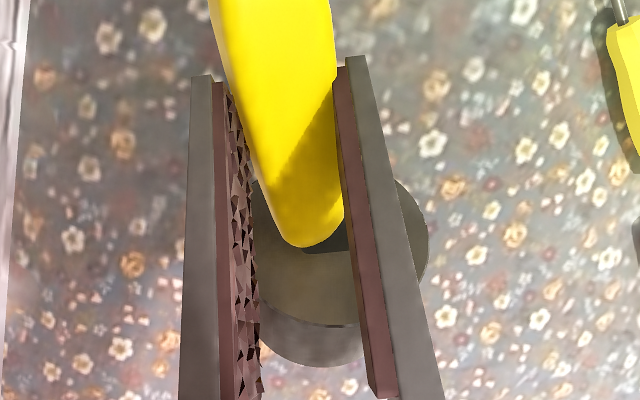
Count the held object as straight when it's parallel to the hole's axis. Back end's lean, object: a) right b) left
b
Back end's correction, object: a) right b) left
a
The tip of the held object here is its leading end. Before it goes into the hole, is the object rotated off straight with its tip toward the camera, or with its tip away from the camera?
It's rotated with its tip toward the camera.
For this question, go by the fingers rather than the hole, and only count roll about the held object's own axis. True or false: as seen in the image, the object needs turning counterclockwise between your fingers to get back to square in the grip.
False
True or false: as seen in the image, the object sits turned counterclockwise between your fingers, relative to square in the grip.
True
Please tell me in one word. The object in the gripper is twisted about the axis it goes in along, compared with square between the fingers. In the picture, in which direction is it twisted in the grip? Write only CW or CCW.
CCW
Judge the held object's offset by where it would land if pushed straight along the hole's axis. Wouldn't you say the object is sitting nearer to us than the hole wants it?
Yes
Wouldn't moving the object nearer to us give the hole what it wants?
No
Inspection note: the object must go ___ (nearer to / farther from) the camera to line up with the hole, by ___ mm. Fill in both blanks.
Farther from, 5.8 mm
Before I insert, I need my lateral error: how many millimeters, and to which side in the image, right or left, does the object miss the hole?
5.9 mm, left
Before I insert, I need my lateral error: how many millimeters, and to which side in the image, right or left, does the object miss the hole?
5.9 mm, left
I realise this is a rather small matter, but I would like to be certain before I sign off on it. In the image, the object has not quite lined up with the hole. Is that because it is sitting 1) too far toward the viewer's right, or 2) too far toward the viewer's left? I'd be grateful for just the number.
2
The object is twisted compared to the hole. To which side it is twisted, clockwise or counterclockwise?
Counterclockwise
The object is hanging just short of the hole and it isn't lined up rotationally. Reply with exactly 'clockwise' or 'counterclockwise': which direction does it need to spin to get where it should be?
clockwise
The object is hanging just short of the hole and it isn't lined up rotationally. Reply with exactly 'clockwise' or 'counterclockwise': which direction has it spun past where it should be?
counterclockwise
